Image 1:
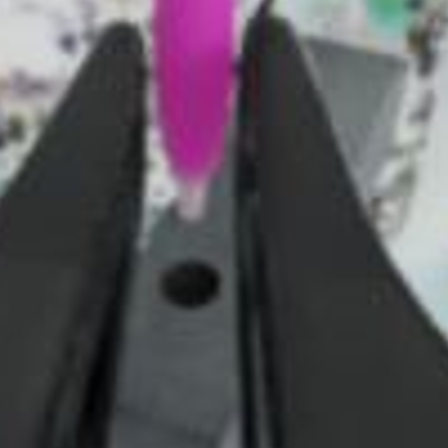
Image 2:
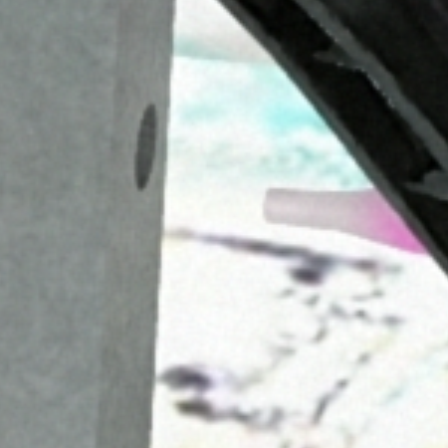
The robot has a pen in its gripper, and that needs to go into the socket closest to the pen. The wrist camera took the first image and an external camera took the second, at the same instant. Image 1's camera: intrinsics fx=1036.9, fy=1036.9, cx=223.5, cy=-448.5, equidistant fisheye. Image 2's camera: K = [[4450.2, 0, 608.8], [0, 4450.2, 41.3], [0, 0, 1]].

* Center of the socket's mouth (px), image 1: (190,284)
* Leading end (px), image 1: (190,209)
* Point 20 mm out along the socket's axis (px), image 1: (182,184)
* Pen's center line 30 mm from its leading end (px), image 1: (193,48)
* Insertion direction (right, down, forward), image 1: [0.02, 0.96, 0.29]
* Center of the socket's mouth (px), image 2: (146,147)
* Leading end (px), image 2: (268,205)
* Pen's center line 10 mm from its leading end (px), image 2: (390,215)
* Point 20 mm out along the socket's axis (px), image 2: (396,179)
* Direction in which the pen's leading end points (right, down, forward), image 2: [-0.97, -0.07, 0.22]
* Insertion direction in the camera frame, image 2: [-0.99, -0.12, 0.11]
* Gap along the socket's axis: 9.7 mm
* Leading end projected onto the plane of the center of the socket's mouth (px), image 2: (148,189)
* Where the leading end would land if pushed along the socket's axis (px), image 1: (193,255)
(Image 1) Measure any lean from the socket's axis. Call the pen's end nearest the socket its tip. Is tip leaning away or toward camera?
away
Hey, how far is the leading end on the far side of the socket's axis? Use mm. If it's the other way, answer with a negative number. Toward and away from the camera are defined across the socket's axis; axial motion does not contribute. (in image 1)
+4.3
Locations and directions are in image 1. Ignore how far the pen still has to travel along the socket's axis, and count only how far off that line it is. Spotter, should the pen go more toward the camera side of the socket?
Yes
